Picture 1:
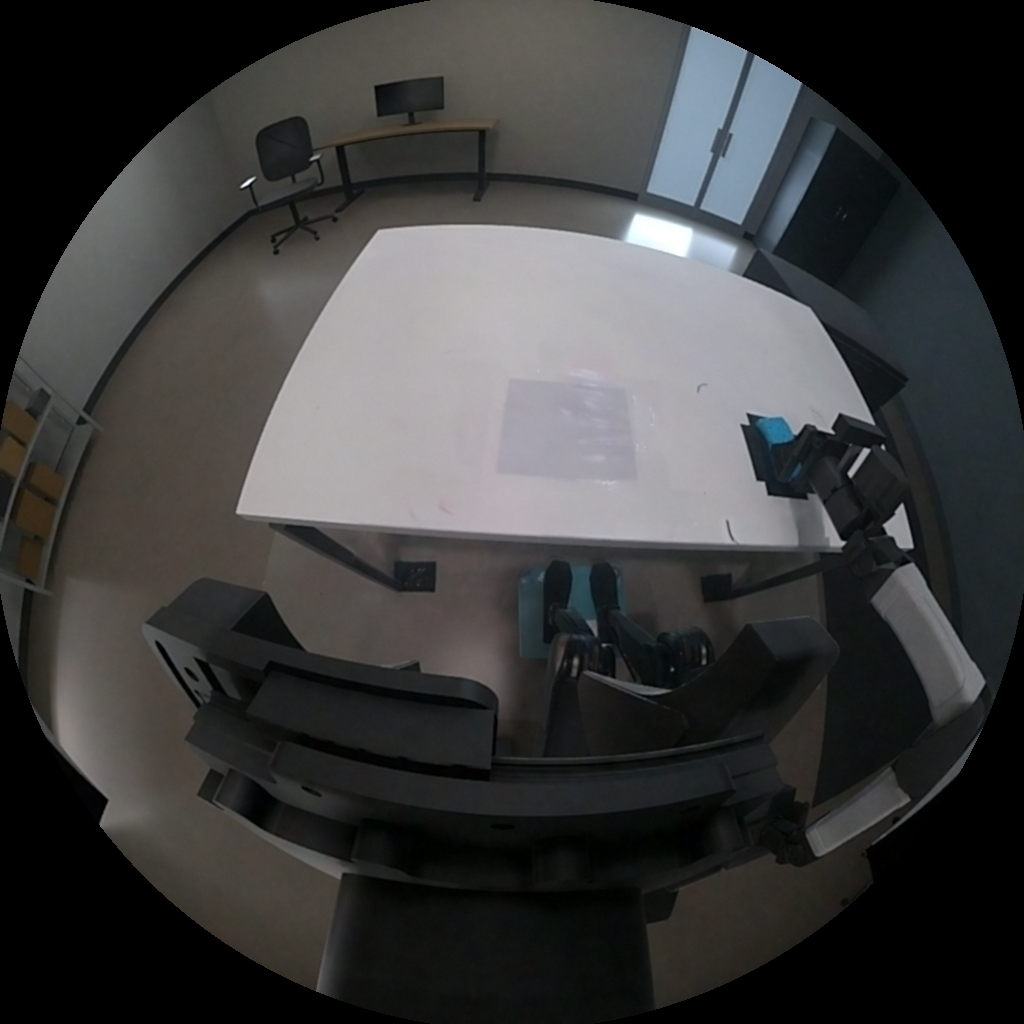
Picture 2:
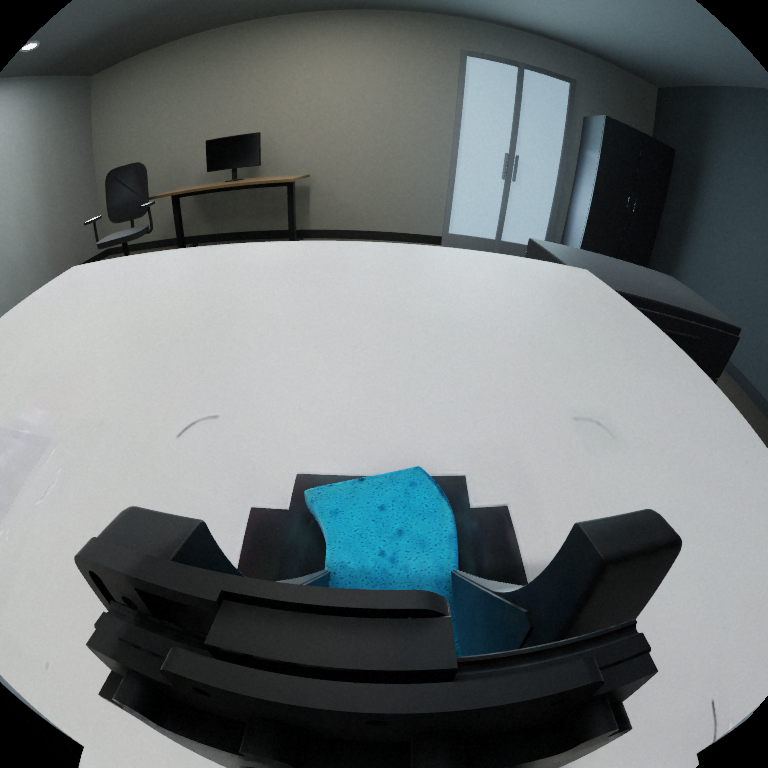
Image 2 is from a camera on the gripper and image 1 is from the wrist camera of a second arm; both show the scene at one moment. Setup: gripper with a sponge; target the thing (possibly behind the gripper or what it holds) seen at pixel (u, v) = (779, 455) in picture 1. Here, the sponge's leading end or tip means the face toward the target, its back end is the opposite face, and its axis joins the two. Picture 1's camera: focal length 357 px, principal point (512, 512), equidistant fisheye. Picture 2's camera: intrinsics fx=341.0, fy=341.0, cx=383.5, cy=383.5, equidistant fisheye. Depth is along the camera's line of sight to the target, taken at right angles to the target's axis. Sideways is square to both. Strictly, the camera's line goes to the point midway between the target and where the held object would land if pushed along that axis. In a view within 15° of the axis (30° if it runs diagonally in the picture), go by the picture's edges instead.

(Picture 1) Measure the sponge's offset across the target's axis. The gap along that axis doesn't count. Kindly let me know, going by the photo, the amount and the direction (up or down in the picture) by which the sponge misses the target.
Up, 6.1 mm
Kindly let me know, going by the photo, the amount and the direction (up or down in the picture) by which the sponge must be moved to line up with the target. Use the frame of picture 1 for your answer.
Down, 6.1 mm
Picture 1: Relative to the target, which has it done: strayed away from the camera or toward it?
away
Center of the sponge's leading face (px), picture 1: (779, 450)
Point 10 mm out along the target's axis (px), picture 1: (783, 452)
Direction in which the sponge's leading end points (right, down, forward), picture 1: [-0.06, 0.36, 0.93]
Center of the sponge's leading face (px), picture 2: (388, 582)
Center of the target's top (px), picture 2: (384, 599)
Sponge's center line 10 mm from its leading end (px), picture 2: (390, 576)
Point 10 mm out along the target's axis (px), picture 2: (386, 593)
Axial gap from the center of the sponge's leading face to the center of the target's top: 2.1 mm
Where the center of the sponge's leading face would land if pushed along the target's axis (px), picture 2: (388, 583)
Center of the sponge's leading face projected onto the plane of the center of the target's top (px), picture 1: (779, 451)
